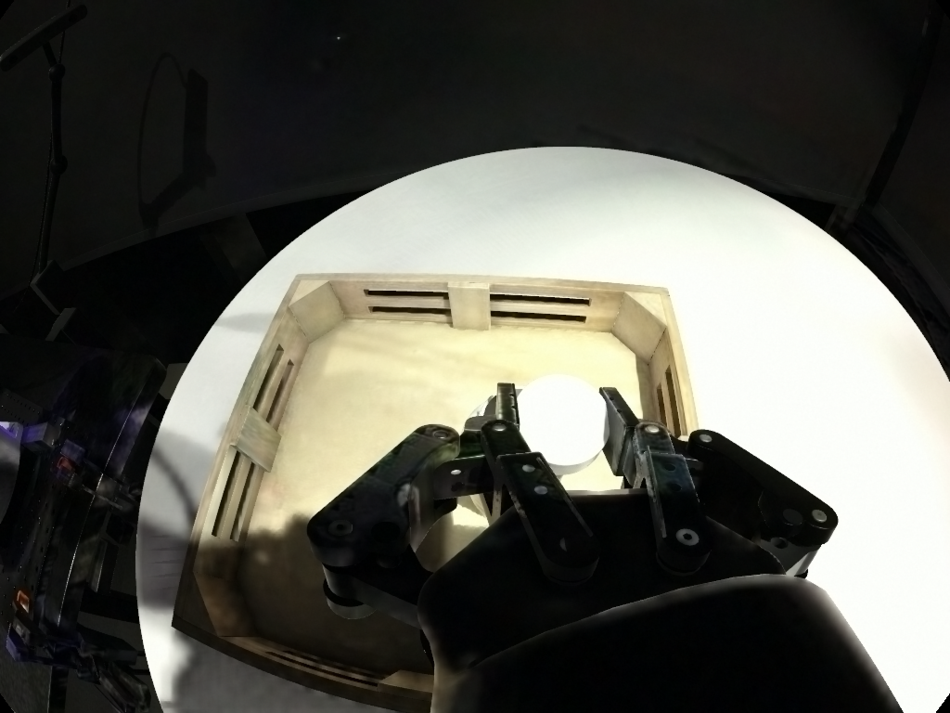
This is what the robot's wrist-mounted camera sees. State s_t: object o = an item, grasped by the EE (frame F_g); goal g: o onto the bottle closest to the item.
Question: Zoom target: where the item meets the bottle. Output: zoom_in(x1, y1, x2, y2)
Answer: zoom_in(450, 320, 680, 550)
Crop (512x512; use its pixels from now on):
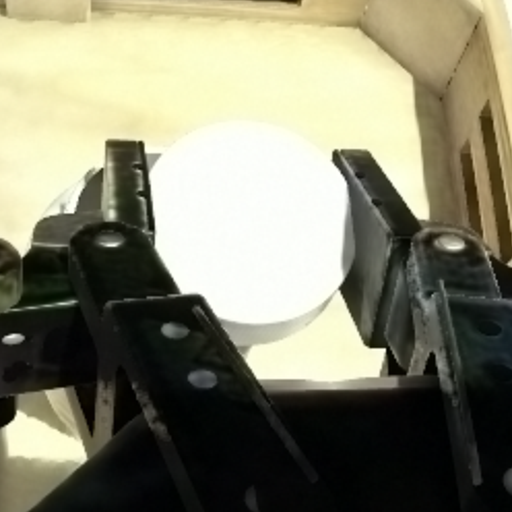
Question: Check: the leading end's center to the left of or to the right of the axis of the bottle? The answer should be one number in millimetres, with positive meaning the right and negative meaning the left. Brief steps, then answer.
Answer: Leading end at (239, 242), bottle at (154, 221)
Gap along the axis ≈ 6.8 mm
Pushed straight on, it lands at (235, 257)
Its miss has a component of 86.6 px to the right
Scale that way ≈ 5.15 px/mm
Offset = 86.6 / 5.15 = 16.8 mm
=> 16.8
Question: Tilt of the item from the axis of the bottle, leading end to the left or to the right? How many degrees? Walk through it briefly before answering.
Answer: Leading end at (239, 242)
10 mm back along its center line: (250, 219)
If it were straight, that would be at (247, 218)
The difference has a component of 3.2 px to the right
At about 5.65 px/mm, that's 3.2 / 5.65 = 0.6 mm
Its upper end leans asin(0.6 / 10) = 3° that way, so its leading end points to the left
=> 3° left
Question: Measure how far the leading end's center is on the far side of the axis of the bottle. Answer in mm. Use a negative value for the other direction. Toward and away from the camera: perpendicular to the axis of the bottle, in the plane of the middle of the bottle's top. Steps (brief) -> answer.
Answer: Leading end at (239, 242), bottle at (154, 221)
Gap along the axis ≈ 6.8 mm
Pushed straight on, it lands at (235, 257)
Its miss has a component of 21.6 px nearer to the camera
Scale that way ≈ 4.67 px/mm
Offset = 21.6 / 4.67 = 4.6 mm
=> -4.6
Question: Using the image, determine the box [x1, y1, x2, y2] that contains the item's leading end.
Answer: [132, 148, 343, 346]
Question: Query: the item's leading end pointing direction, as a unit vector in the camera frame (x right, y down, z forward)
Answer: [0.00, 0.57, 0.82]
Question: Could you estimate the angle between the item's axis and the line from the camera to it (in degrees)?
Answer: 27
